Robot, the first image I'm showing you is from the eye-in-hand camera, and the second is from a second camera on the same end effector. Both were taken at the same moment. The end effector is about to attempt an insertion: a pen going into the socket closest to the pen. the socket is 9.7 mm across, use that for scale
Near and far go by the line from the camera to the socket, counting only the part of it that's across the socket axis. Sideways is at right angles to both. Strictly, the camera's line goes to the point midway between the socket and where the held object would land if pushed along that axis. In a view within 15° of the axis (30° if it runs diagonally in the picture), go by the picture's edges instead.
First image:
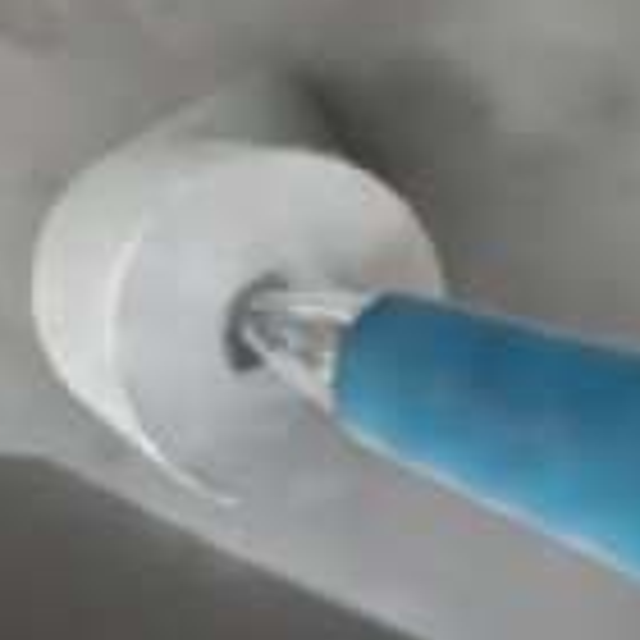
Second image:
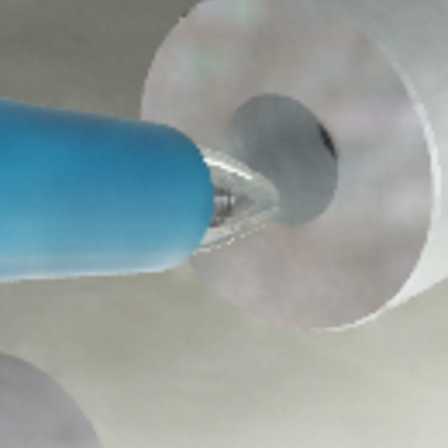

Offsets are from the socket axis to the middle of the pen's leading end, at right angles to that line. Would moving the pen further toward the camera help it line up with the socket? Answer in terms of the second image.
Yes
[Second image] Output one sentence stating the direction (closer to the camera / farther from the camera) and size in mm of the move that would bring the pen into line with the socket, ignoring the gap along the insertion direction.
Move it 2 mm closer to the camera.
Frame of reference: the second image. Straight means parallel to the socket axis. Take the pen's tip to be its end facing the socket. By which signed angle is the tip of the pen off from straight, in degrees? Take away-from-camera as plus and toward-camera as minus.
+11°
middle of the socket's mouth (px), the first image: [286, 330]
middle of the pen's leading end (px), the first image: [261, 318]
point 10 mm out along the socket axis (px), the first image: [337, 350]
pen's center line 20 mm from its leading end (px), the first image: [452, 391]
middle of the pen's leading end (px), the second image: [258, 201]
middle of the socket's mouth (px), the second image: [280, 159]
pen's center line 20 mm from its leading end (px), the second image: [106, 194]
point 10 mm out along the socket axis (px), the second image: [200, 195]
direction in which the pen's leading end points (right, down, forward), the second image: [0.59, 0.17, 0.79]
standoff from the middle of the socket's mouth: 0.002 m
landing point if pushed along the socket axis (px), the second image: [274, 194]
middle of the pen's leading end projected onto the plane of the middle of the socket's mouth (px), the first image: [252, 315]
